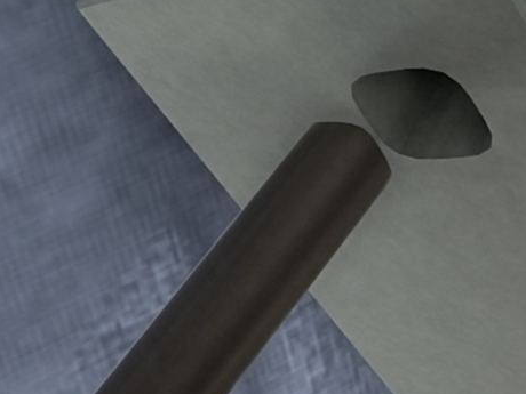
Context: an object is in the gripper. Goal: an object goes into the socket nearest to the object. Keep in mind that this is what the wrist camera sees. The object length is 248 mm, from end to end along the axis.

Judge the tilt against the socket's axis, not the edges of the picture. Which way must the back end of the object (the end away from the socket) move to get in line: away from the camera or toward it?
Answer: Toward it
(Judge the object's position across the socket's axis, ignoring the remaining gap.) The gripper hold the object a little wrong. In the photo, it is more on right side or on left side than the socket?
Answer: Left side
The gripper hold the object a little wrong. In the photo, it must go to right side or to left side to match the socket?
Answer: Right side
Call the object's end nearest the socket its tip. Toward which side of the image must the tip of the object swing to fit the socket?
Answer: Left
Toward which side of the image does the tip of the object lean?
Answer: Right
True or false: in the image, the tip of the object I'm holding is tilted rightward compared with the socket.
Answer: True
